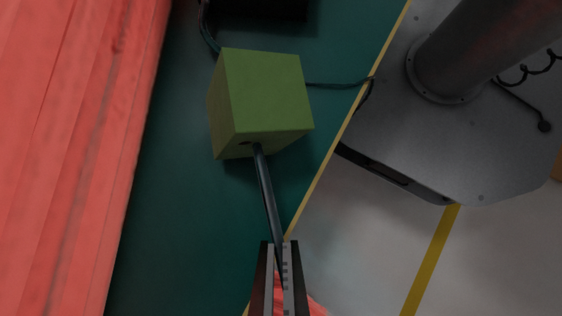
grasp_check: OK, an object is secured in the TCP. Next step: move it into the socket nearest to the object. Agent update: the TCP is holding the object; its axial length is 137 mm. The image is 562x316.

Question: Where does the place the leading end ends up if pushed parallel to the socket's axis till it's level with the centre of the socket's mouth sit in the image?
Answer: [256, 142]

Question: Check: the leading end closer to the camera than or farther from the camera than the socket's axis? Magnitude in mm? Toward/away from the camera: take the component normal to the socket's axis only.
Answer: Can't tell exactly from this view: probably between 3 mm closer and 7 mm farther. I'd look again from closer, or from another side.

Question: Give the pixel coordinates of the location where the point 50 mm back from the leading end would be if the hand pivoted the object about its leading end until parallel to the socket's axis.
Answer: [272, 232]

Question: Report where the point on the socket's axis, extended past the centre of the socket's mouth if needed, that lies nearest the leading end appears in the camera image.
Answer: [245, 144]

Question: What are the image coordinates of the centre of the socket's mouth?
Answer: [245, 143]

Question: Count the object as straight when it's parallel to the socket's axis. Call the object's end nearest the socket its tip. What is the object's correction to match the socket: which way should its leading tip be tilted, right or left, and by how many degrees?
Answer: Right, 2.2 degrees

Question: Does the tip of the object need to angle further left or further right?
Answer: Further right

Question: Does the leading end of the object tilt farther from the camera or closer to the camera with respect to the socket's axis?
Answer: Farther

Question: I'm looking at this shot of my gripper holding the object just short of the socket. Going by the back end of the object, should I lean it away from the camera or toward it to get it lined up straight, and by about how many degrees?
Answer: Away from the camera, 4.1°

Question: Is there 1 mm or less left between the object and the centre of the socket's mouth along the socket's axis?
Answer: Yes

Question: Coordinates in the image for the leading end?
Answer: [256, 143]

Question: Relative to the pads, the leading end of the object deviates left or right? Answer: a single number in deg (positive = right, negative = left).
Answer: -12.7

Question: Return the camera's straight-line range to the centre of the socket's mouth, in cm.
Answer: 13.9 cm
